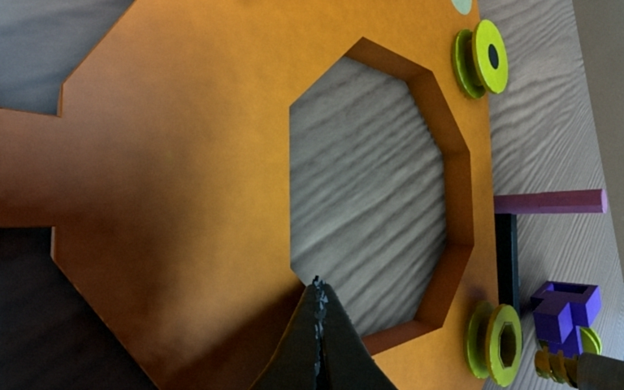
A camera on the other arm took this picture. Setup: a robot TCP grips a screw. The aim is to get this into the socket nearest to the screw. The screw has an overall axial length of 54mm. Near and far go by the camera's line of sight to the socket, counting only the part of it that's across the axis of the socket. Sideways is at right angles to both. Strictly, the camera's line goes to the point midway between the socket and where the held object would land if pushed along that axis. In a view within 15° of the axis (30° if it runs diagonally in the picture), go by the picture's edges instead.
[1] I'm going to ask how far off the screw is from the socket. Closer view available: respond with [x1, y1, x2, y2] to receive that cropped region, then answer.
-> [444, 210, 624, 390]
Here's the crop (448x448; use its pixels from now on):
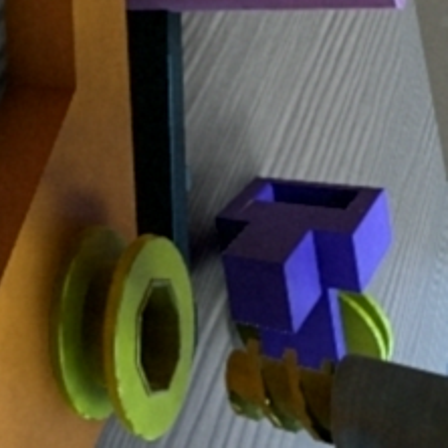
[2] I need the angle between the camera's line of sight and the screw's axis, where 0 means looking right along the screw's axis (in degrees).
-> 74 degrees
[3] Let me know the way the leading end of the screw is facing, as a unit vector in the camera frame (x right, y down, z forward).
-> [-0.63, 0.04, 0.77]
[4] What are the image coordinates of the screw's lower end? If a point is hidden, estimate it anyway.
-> (232, 373)
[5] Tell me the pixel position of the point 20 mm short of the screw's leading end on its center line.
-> (390, 419)
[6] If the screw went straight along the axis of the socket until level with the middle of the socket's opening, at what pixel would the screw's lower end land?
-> (156, 352)
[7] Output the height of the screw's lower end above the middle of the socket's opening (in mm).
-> 11.6 mm
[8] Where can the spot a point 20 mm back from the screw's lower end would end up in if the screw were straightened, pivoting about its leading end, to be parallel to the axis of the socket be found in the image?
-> (391, 417)
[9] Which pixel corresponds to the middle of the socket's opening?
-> (160, 336)
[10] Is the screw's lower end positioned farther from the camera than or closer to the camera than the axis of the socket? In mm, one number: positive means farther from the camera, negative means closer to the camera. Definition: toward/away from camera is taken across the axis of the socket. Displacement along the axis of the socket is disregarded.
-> -1.5
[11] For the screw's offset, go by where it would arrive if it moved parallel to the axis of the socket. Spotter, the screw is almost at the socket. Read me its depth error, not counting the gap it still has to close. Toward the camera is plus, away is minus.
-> +1.5 mm
